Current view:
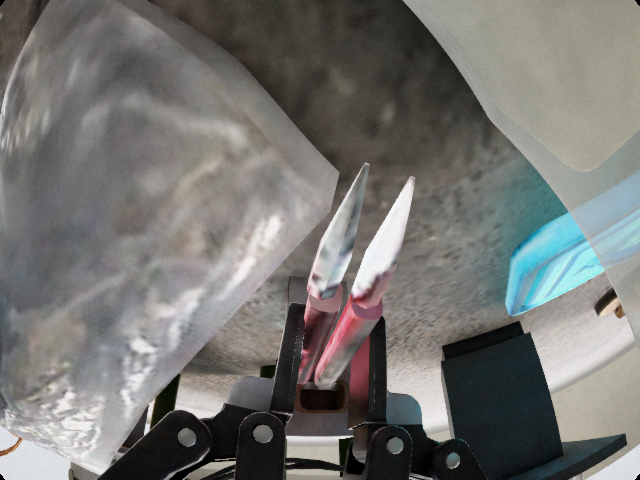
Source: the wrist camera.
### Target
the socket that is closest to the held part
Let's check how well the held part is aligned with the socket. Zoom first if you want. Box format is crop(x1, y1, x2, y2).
crop(220, 240, 430, 450)
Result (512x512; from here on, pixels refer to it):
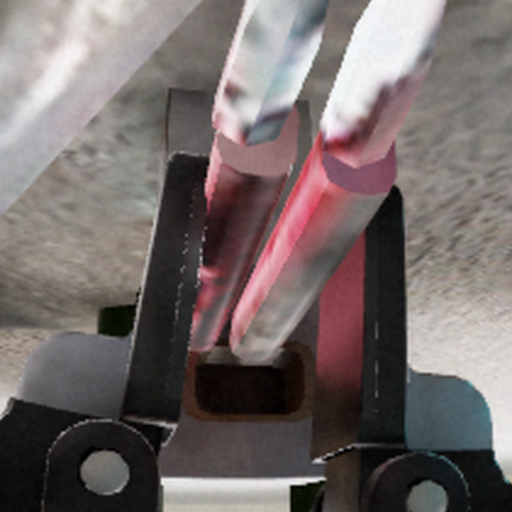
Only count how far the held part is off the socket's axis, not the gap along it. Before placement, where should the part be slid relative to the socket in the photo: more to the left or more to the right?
It should be slid more to the right.
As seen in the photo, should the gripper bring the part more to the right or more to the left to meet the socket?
It should bring it more to the right.
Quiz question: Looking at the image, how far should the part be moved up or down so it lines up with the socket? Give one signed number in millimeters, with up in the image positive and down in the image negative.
-8.7 mm
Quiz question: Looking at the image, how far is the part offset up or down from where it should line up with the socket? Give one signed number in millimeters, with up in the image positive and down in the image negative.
+8.7 mm
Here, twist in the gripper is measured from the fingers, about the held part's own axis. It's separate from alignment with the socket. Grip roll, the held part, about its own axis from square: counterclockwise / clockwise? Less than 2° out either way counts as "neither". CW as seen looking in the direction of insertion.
neither
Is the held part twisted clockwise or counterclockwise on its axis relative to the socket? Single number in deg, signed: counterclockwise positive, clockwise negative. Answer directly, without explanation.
-7
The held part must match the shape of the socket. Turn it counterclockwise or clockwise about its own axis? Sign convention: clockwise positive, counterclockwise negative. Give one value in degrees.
-7
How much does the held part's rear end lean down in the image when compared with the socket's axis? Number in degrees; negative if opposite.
-5
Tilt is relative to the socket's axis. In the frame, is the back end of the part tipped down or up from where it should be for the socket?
up
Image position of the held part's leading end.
[226, 325]
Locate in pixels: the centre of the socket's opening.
[250, 380]
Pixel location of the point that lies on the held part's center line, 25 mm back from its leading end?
[250, 273]
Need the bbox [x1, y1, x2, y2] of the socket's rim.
[194, 346, 304, 414]
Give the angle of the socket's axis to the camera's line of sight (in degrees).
16
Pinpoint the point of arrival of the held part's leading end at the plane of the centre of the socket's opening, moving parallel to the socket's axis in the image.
[217, 341]
